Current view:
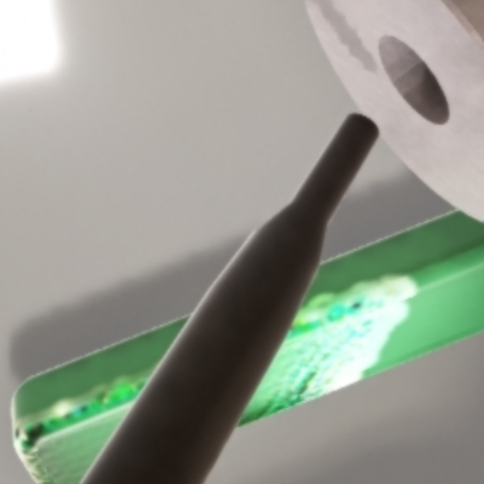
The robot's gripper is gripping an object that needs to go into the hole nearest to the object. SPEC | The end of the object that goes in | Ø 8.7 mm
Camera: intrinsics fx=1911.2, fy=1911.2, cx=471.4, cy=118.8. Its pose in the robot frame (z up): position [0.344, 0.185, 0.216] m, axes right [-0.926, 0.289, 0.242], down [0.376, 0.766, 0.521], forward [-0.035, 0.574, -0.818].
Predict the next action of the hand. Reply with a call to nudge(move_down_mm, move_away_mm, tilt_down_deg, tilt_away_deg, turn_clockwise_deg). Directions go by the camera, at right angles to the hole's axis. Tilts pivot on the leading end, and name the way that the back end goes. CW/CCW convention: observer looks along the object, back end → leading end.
nudge(-0.7, -5.3, -17, 23, 0)

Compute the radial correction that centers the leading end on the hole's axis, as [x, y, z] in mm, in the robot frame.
[-1.6, -3.7, 3.4]

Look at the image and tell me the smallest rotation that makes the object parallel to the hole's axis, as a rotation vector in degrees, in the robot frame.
[0, 28, -1]

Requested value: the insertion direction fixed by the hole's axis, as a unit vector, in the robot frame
[-0.91, 0.00, -0.42]

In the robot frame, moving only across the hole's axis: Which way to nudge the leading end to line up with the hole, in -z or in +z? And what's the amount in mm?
+z, 3.4 mm

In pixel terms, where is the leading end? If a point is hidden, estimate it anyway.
(361, 127)

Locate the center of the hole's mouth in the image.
(413, 80)

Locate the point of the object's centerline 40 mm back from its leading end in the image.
(175, 431)

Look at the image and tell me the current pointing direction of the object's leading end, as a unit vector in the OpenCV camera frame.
[0.37, -0.65, 0.66]

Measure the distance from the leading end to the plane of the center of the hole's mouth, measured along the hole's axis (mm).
5.5 mm

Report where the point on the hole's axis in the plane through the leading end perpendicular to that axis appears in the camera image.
(371, 111)

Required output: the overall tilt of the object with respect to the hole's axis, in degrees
27.8 degrees

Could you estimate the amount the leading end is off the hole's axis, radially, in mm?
5.3 mm
